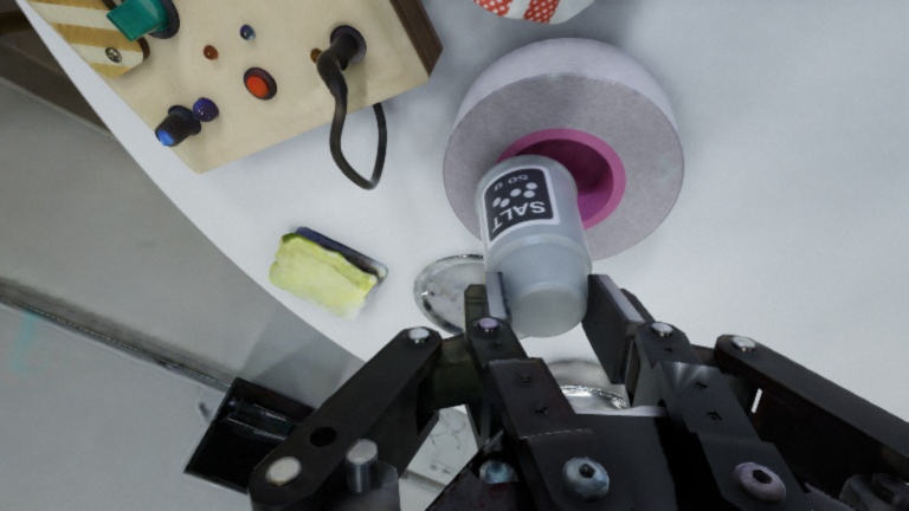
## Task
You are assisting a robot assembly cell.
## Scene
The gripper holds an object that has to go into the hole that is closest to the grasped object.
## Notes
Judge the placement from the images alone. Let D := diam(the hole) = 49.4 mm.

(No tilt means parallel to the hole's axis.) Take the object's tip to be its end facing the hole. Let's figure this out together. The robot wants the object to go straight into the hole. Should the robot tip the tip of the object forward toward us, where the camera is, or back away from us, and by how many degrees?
Forward toward us, 4.7 degrees.
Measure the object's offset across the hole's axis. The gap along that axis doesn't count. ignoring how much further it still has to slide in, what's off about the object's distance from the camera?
it's too far
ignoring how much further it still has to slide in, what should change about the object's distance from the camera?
make it closer
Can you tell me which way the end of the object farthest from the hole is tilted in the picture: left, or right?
Right
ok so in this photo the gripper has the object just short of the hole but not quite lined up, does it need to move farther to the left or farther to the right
farther to the right
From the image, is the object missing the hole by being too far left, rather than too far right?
Yes
